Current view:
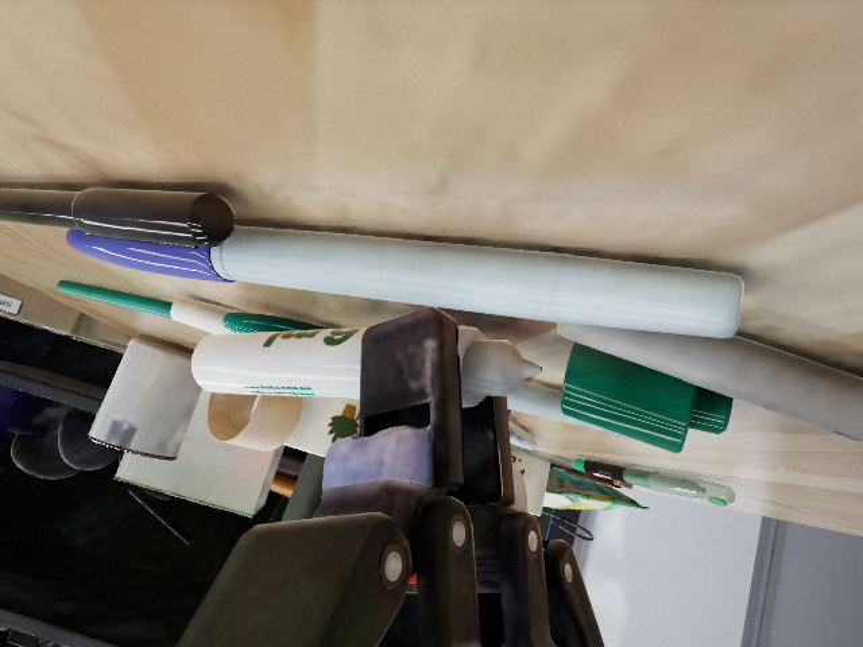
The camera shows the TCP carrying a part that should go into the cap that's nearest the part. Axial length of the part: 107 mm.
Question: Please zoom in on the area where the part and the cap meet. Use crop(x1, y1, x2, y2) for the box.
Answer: crop(430, 290, 640, 500)
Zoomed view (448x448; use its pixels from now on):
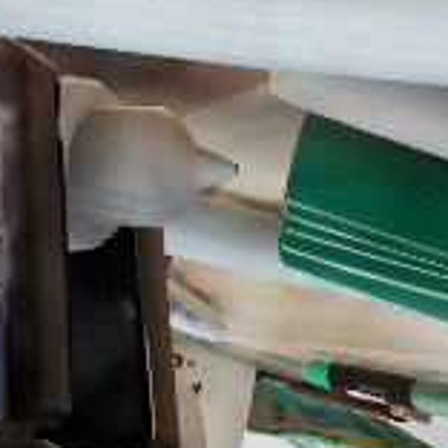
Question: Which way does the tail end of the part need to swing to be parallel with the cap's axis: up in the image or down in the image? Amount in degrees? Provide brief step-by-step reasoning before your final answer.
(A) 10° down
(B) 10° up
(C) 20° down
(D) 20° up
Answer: Leading end at (236, 169)
10 mm back along its center line: (143, 167)
If it were straight, that would be at (136, 147)
The difference has a component of 18.2 px down in the image
At about 10.18 px/mm, that's 18.2 / 10.18 = 1.8 mm
Its tail end leans asin(1.8 / 10) = 10° that way, so its leading end points up in the image
Answer: B
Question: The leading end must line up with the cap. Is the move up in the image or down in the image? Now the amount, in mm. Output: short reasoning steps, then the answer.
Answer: Leading end at (236, 169), cap at (299, 181)
Gap along the axis ≈ 6.0 mm
Pushed straight in, it lands at (300, 182)
Its miss has a component of 0.7 px down in the image
Scale that way ≈ 10.8 px/mm
Offset = 0.7 / 10.8 = 0.1 mm
Answer: Up, 0.1 mm
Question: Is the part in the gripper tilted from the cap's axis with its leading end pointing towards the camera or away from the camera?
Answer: Towards
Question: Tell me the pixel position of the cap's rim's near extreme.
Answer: (288, 179)
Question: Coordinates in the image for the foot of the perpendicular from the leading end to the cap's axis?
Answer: (236, 168)
